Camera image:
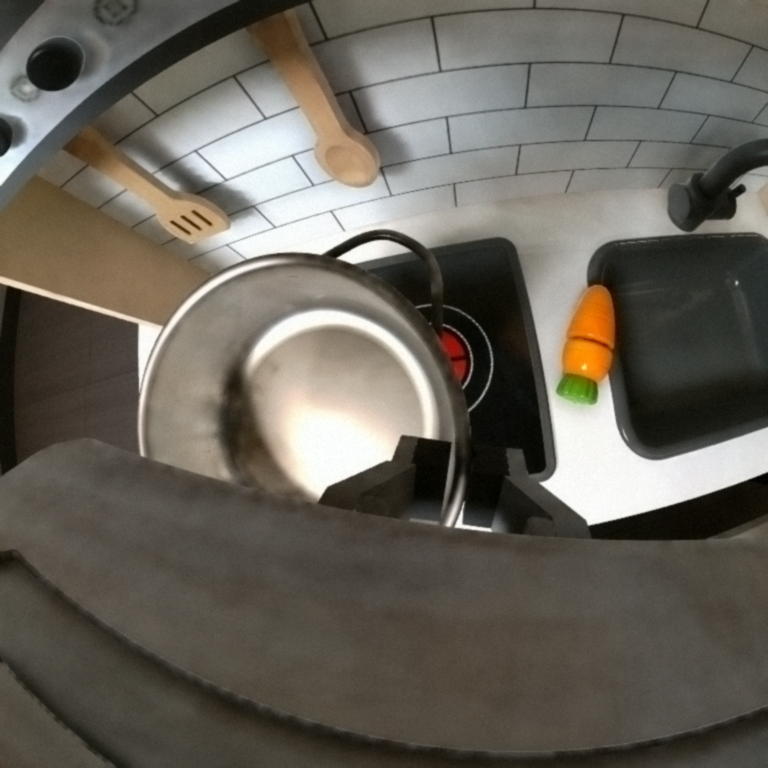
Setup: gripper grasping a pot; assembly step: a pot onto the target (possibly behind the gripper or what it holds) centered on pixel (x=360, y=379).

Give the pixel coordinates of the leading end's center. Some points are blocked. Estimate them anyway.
[325, 427]
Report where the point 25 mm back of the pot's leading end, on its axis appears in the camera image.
[302, 435]
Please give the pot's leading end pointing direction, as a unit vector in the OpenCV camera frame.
[0.19, -0.01, 0.98]
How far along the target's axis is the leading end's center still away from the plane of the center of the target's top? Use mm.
Unclear from this far: roughly 107 to 137 mm. A closer look would help.
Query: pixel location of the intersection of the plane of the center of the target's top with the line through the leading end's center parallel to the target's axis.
[386, 423]
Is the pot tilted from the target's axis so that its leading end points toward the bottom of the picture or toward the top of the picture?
Up
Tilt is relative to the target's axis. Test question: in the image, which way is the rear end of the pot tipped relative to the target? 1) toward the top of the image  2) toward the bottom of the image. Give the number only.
2
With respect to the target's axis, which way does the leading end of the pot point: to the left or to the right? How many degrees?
1° left
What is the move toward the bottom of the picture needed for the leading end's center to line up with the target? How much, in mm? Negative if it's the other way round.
-33.4
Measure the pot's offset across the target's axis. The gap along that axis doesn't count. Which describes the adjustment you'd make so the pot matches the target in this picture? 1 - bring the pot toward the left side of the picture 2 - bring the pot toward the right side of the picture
1
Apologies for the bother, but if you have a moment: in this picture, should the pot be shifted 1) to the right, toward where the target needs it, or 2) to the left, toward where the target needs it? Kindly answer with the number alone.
2
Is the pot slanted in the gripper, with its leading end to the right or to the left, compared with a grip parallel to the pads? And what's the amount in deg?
0°
